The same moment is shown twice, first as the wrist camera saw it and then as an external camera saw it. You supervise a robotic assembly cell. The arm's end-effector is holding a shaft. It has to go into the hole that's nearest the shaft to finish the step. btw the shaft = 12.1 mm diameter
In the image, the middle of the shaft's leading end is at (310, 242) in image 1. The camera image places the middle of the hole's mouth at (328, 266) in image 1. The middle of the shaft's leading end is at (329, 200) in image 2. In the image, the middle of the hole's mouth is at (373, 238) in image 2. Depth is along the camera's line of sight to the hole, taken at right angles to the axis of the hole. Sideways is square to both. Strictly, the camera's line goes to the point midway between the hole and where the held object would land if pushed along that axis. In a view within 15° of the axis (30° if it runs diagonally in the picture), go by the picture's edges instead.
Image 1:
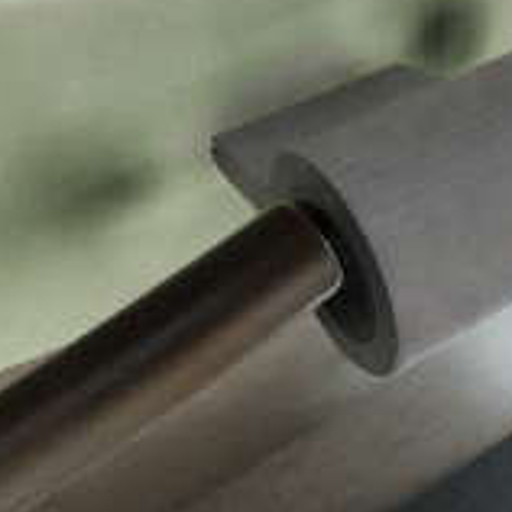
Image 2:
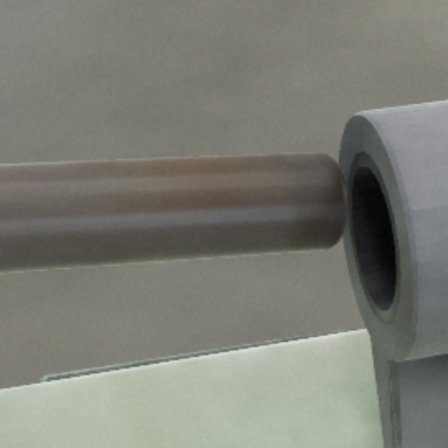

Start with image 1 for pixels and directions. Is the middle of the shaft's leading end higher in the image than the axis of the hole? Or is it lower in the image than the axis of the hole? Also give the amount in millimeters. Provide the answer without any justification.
3 mm higher
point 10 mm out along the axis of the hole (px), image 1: (254, 300)
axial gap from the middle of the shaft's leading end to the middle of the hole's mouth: 3 mm
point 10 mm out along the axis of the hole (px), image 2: (293, 250)
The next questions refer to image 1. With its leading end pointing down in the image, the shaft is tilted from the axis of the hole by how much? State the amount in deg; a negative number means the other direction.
-12
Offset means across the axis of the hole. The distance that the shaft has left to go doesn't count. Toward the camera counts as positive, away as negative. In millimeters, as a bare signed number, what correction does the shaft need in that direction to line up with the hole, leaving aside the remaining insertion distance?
-7
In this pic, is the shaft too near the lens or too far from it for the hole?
Too near
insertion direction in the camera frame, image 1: [0.91, -0.34, 0.26]
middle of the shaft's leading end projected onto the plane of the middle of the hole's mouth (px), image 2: (354, 197)
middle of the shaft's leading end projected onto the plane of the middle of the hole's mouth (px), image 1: (335, 231)
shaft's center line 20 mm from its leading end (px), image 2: (175, 209)
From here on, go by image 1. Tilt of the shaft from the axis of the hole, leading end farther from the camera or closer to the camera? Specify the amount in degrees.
0°
